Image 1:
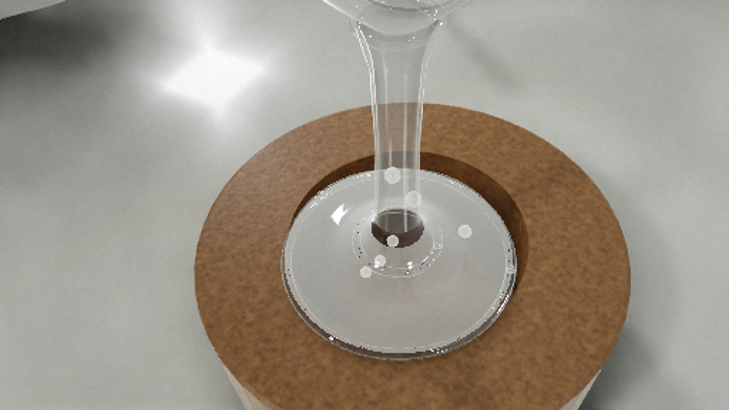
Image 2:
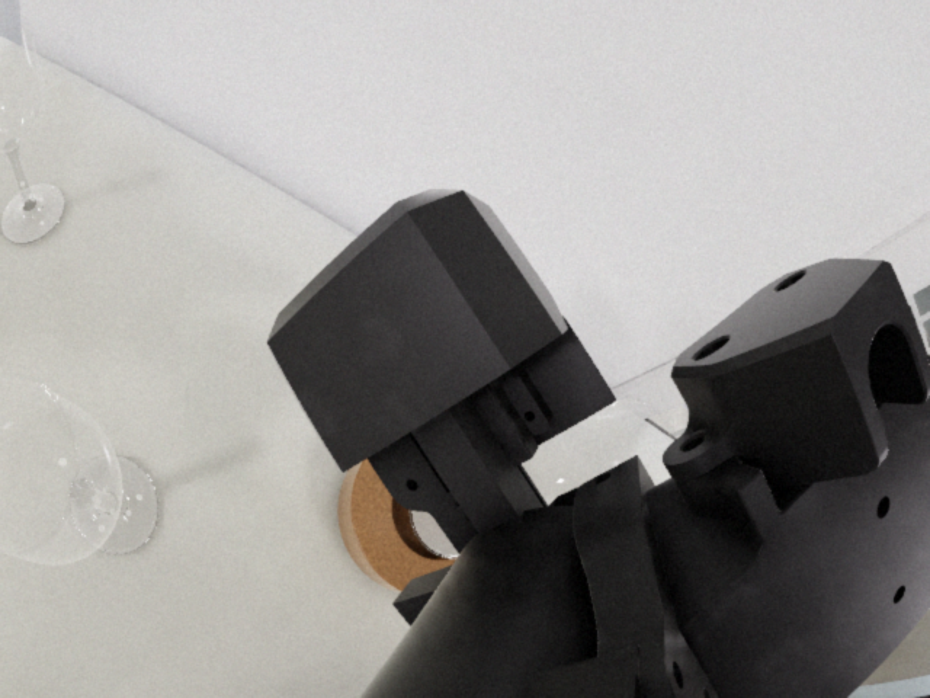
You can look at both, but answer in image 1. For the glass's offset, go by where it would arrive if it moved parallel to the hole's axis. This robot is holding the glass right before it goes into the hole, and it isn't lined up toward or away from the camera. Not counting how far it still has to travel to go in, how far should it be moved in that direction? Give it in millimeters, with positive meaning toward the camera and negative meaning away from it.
-7.5 mm

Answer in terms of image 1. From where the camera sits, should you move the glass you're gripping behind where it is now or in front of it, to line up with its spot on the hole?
Behind

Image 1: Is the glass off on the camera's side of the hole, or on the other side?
the camera's side

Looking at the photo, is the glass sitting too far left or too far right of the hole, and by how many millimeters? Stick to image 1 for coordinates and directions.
Too far left, 2.3 mm

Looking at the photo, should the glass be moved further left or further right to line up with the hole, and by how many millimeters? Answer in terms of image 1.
Further right, 2.3 mm
